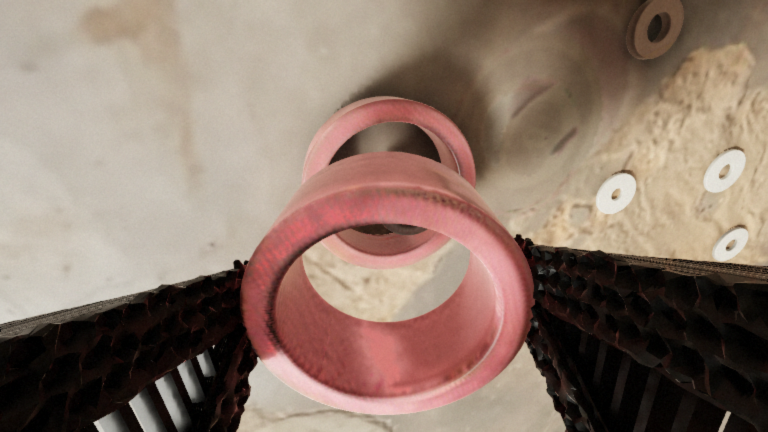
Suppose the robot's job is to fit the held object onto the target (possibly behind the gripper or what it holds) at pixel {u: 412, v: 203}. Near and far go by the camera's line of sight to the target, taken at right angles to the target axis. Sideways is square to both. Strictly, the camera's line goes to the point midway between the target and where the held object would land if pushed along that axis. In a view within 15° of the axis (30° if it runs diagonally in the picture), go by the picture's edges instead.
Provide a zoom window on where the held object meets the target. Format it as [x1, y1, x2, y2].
[200, 92, 540, 432]
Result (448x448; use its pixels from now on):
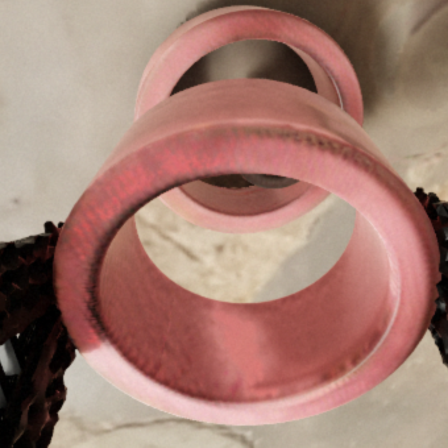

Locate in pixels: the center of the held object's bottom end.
(245, 218)

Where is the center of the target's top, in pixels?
(280, 146)

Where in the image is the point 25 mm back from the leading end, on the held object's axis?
(247, 291)

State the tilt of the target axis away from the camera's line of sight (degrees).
27 degrees

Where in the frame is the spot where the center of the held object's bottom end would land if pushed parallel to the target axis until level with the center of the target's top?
(230, 180)

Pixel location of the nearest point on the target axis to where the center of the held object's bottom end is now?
(305, 178)

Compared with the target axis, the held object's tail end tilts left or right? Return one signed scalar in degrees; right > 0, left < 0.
-11

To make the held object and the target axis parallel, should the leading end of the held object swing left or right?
Left

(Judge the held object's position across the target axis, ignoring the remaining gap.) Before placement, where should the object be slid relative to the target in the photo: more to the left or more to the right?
It should be slid more to the right.

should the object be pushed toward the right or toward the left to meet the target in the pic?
toward the right

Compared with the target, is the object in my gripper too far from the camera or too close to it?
It's too far from the camera.
